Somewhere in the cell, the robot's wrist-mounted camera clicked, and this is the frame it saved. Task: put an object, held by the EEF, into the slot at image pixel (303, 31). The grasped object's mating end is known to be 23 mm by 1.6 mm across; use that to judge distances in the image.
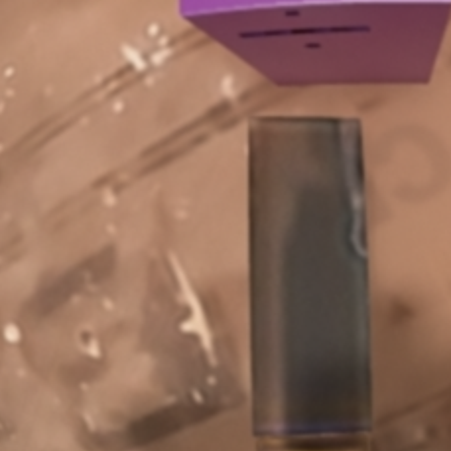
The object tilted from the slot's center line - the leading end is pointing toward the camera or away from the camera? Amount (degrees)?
16° away
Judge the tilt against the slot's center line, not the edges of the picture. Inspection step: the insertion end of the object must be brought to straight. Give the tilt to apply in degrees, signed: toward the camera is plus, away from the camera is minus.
16°
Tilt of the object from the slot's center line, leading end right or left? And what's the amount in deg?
1° left
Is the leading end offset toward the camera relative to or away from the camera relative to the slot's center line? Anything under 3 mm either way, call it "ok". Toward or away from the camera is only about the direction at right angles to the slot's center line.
away
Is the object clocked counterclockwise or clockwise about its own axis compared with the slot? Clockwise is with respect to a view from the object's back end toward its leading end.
clockwise
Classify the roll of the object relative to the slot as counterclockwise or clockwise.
clockwise
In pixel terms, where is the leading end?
x=304, y=117
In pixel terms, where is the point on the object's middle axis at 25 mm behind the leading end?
x=308, y=238
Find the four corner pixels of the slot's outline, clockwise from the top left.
x=236, y=33, x=369, y=26, x=370, y=31, x=242, y=38
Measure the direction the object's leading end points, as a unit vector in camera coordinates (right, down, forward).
[-0.02, -1.00, 0.09]
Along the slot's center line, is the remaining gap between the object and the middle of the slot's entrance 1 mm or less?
no
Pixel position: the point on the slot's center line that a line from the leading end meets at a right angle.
x=304, y=112
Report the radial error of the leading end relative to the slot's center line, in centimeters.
0.9
